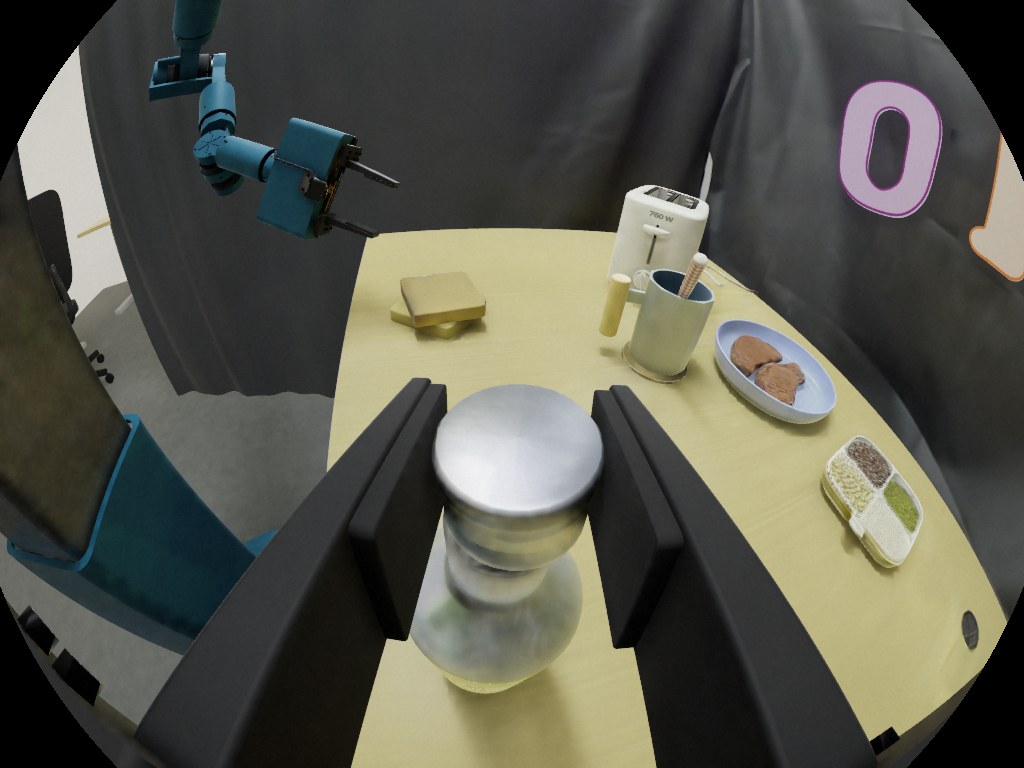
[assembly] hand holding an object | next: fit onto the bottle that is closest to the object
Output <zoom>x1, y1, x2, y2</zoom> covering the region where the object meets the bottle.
<zoom>380, 380, 620, 620</zoom>
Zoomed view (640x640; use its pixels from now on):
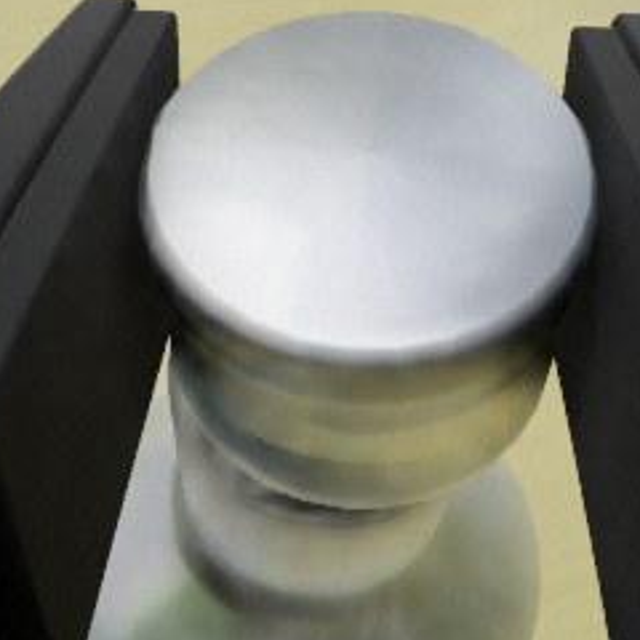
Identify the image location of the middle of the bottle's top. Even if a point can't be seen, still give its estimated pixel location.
(330,372)
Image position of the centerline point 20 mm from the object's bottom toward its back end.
(369,178)
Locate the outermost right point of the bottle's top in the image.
(491,396)
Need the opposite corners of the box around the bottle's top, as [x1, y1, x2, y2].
[168, 242, 490, 522]
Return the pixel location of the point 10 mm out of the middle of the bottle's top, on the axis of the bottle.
(339,311)
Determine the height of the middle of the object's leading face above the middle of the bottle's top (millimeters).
6.6 mm
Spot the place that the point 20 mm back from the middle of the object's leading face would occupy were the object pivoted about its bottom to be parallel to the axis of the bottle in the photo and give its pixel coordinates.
(391,184)
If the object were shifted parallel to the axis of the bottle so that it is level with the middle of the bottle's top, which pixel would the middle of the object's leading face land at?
(354,381)
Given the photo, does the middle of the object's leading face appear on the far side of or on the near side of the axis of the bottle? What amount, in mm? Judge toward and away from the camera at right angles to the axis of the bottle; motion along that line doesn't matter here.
near side, 0.5 mm
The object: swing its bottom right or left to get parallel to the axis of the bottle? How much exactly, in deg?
left, 4°
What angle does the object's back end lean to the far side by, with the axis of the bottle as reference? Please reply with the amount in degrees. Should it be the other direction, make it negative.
1
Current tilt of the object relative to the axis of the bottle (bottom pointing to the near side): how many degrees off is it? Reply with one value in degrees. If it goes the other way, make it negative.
1
